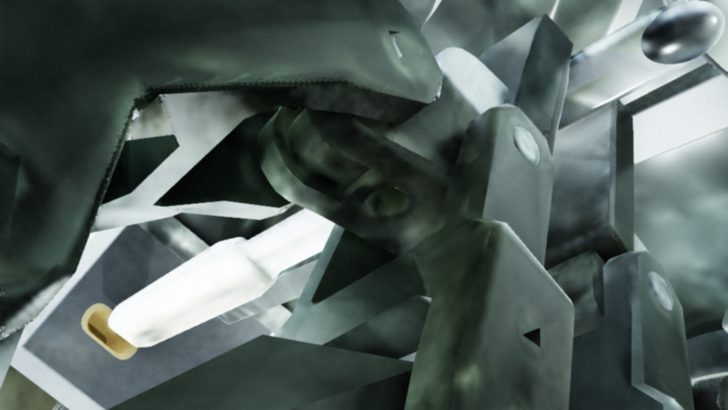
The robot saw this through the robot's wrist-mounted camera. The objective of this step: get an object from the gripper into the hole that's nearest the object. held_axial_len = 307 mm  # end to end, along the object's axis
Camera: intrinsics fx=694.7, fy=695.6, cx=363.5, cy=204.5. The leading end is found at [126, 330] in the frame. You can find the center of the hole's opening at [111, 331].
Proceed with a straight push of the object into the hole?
No. Tilt the object's tail end 9° down in the image and 4° away from the camera, pivoting on its leading end. Then slide it straight in.
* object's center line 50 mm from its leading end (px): [183, 298]
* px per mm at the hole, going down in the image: 2.6
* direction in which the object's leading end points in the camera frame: [-0.61, 0.33, 0.72]
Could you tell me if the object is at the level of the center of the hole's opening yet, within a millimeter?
no
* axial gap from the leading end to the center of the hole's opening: 12.9 mm
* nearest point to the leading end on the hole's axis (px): [126, 329]
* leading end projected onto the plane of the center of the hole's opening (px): [111, 332]
